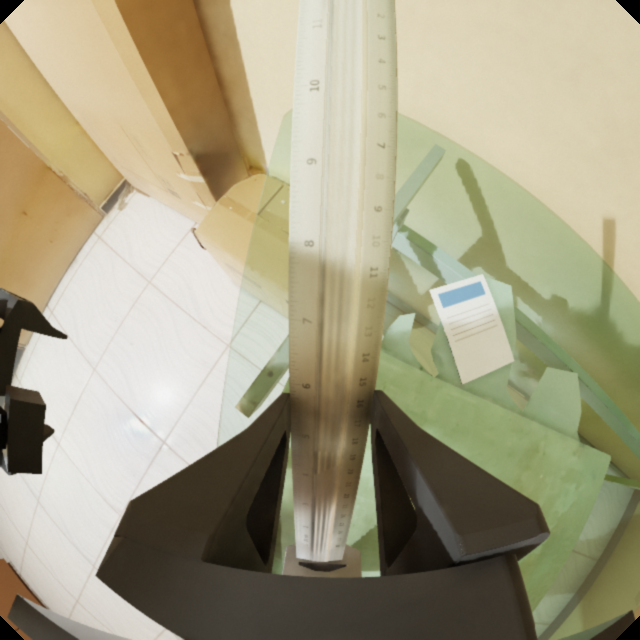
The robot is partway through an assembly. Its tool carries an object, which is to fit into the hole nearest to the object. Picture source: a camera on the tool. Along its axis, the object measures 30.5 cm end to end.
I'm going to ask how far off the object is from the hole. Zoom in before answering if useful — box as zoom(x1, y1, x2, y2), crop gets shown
zoom(250, 450, 380, 580)
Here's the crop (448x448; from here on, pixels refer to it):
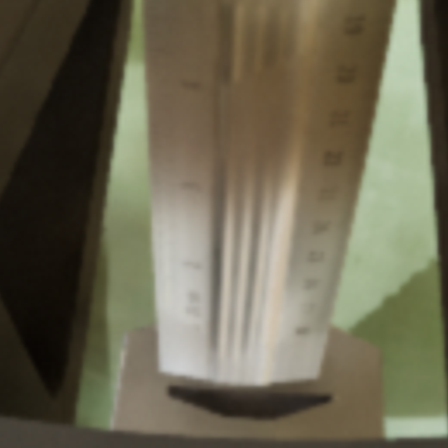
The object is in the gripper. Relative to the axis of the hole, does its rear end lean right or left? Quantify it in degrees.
1° left
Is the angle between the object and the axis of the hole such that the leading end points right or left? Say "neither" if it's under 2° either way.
neither
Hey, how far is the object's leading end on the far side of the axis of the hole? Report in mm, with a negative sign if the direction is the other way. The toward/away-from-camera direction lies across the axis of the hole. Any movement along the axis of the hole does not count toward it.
-1
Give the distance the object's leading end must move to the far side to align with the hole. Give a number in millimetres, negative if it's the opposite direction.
1
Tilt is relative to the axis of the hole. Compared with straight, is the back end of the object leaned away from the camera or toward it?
Toward the camera
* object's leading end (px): (239, 378)
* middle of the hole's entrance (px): (250, 405)
